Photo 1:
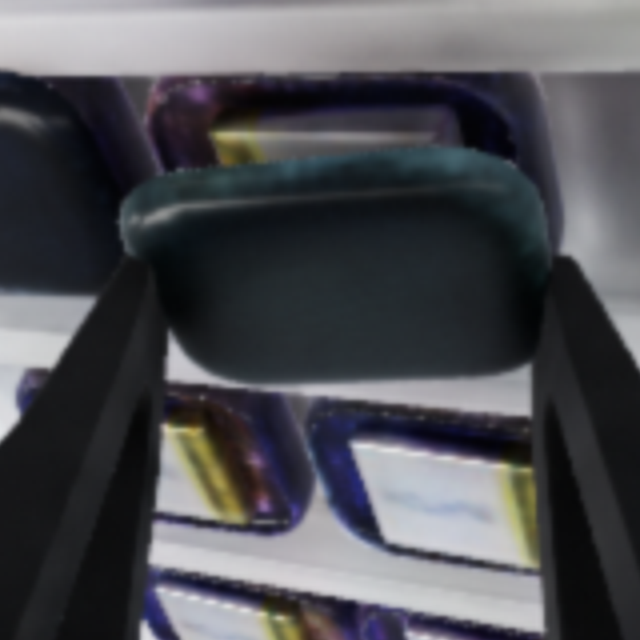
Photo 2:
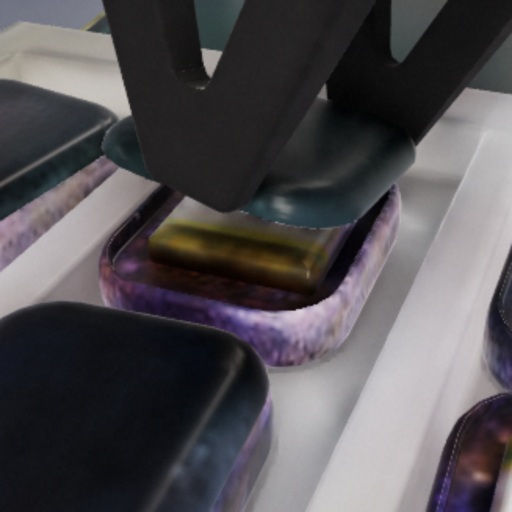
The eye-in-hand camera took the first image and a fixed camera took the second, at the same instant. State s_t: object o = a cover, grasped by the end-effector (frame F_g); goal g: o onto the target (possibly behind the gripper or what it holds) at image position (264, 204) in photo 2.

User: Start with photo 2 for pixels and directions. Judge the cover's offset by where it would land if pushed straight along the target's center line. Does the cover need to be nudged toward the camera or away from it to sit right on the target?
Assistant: Toward it
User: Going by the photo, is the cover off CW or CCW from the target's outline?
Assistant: It's off 3° CW.
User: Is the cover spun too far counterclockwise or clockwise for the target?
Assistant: Clockwise
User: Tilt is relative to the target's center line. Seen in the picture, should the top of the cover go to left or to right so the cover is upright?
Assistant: left
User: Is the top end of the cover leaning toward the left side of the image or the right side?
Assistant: Right side
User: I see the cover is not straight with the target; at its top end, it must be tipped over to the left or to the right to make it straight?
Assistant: It must be tipped to the left.
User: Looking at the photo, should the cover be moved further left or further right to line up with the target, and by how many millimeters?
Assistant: Further left, 1.4 mm
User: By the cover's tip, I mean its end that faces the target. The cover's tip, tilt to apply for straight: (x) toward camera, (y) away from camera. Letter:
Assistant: y
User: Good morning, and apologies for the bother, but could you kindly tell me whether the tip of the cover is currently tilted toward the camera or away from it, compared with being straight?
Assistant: Toward
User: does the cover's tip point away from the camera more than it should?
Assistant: no
